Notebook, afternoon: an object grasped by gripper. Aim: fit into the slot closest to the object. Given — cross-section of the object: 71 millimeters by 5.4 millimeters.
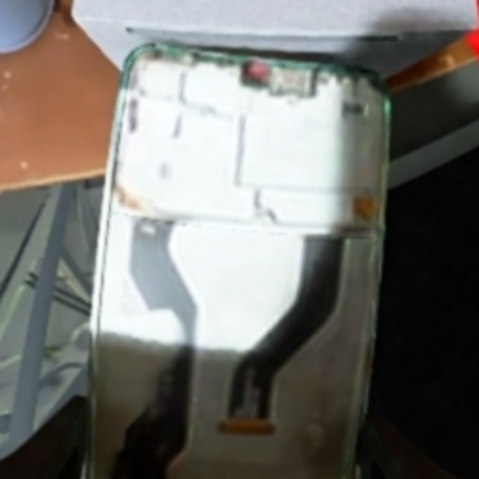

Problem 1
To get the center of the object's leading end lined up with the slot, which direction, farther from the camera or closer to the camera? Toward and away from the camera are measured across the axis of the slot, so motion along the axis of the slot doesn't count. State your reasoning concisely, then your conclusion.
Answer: Leading end at [260, 58], slot at [268, 38]
Gap along the axis ≈ 4.0 mm
Pushed straight in, it lands at [260, 44]
Its miss has a component of 6.0 px farther from the camera
Scale that way ≈ 0.87 px/mm
Offset = 6.0 / 0.87 = 6.9 mm
=> Closer
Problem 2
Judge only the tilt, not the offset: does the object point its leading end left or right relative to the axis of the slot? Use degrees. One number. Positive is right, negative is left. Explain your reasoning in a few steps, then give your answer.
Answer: Leading end at [260, 58]
50 mm back along its center line: [242, 245]
If it were straight, that would be at [261, 245]
The difference has a component of 18.3 px left
At about 4.04 px/mm, that's 18.3 / 4.04 = 4.5 mm
Its tail end leans asin(4.5 / 50) = 5° that way, so its leading end points right
=> +5
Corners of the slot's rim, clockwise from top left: [125, 27], [407, 35], [398, 41], [129, 33]
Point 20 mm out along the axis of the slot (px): [269, 115]
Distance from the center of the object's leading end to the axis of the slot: 7.3 mm
